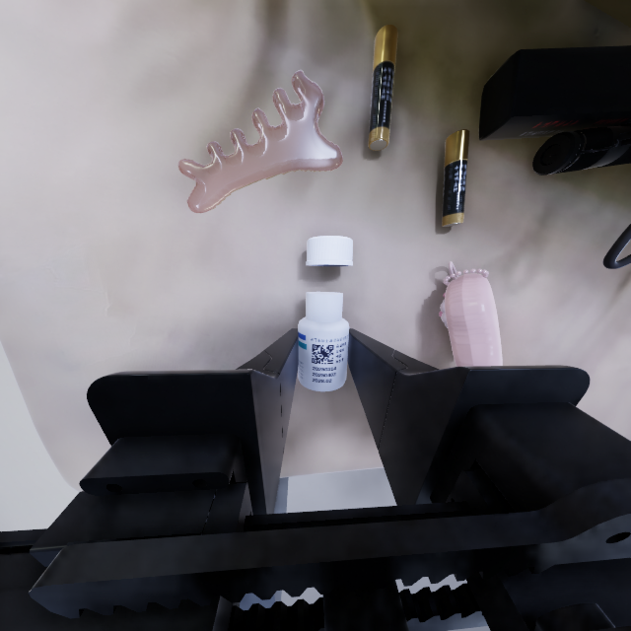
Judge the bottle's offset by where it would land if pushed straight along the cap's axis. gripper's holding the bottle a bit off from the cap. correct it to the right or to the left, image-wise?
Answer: to the right
